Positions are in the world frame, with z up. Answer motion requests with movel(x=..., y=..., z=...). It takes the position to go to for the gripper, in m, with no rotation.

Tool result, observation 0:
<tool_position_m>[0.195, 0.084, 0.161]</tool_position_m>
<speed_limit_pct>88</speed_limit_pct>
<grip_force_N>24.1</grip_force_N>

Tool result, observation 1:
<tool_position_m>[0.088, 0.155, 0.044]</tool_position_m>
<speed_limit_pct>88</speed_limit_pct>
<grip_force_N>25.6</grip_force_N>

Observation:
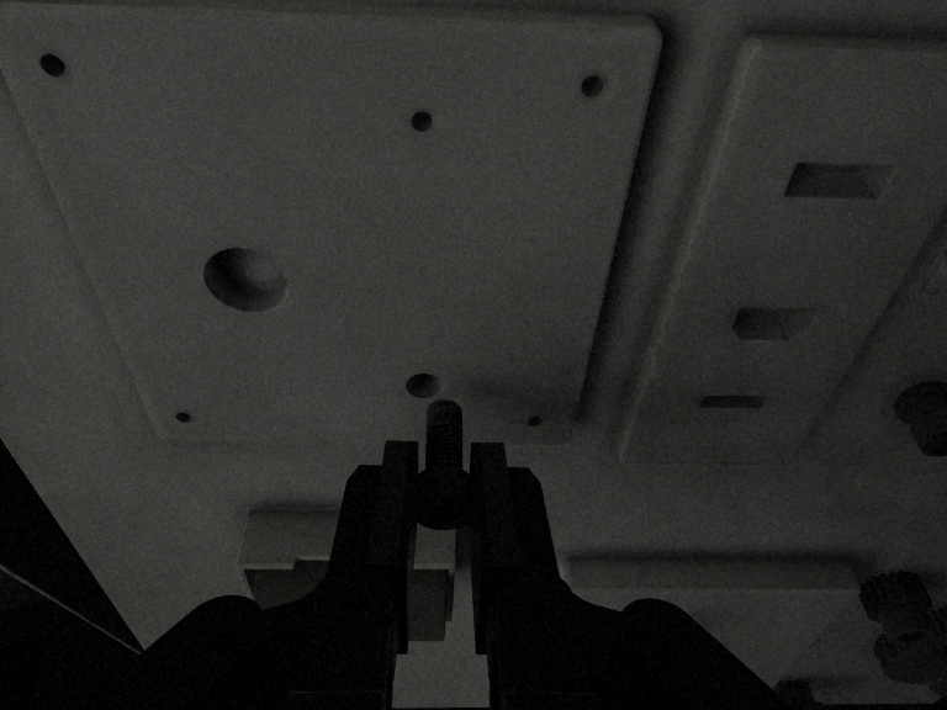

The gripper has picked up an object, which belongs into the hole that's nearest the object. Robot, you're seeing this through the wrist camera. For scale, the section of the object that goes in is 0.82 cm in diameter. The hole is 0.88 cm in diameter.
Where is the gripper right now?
[0.088, 0.155, 0.044]
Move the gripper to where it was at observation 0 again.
movel(x=0.195, y=0.084, z=0.161)
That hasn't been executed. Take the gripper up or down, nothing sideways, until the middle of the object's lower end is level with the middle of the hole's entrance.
movel(x=0.088, y=0.155, z=0.033)
